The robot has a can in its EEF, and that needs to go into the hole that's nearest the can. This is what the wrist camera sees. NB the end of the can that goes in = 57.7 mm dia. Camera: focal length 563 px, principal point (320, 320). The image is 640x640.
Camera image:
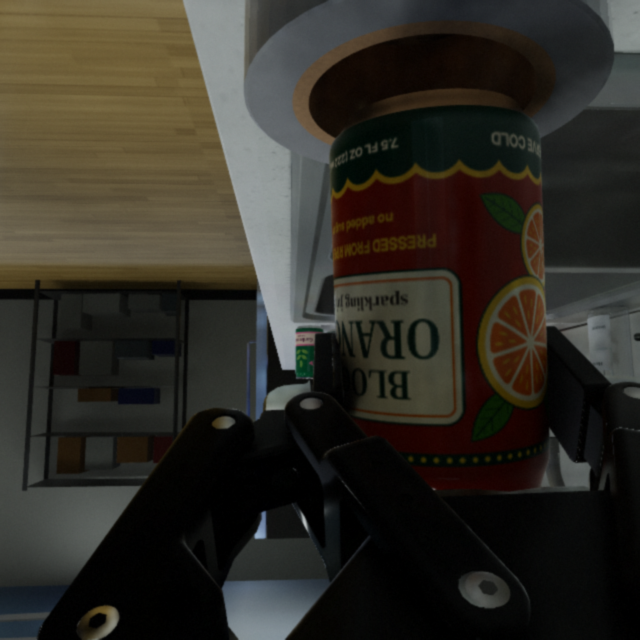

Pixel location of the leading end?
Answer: (430, 120)

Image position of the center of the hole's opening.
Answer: (419, 104)

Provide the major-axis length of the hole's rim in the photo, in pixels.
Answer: 229

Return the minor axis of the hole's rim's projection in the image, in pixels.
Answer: 115

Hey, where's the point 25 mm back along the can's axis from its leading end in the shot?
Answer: (432, 209)

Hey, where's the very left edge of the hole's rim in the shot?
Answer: (310, 115)

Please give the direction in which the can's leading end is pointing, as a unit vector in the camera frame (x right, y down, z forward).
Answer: [-0.04, -1.00, -0.01]

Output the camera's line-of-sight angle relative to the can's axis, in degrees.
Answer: 72

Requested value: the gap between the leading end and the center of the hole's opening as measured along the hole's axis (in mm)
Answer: 5.4

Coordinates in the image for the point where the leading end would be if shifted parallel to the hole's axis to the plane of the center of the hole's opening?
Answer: (429, 102)

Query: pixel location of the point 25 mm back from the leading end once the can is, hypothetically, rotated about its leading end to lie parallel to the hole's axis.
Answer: (432, 206)

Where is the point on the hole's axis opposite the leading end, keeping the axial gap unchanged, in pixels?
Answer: (419, 121)

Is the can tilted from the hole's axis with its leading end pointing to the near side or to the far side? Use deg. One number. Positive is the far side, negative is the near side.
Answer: -8

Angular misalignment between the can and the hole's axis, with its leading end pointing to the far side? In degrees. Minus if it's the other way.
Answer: -8

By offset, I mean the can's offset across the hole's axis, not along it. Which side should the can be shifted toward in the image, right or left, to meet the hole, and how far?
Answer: Left, 2.9 mm

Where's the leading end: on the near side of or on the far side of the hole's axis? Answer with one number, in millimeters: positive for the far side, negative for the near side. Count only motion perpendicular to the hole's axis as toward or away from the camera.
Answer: 0.0

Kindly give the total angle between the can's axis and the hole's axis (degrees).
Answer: 8
